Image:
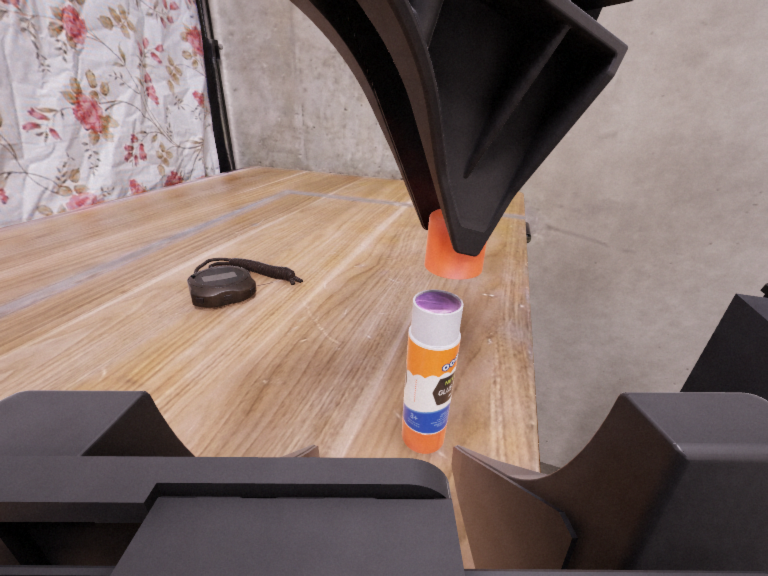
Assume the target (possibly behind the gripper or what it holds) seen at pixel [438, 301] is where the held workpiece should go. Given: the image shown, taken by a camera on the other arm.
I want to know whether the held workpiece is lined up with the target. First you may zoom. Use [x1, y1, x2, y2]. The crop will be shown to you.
[390, 210, 510, 330]
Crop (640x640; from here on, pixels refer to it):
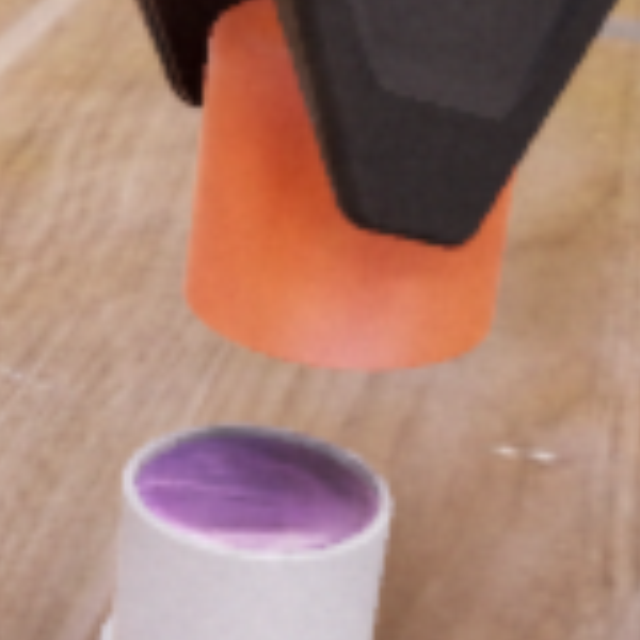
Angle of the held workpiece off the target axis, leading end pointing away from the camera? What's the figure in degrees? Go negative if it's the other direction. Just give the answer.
1
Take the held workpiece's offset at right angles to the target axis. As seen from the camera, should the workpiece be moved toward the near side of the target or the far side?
near
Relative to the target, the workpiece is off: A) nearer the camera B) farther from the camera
B
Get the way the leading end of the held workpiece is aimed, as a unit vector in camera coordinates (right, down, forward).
[-0.03, 0.87, 0.49]
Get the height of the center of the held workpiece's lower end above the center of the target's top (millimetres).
18 mm
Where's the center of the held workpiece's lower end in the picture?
(336, 300)
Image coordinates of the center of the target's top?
(256, 485)
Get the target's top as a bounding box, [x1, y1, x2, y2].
[123, 422, 393, 557]
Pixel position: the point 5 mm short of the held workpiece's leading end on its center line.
(343, 249)
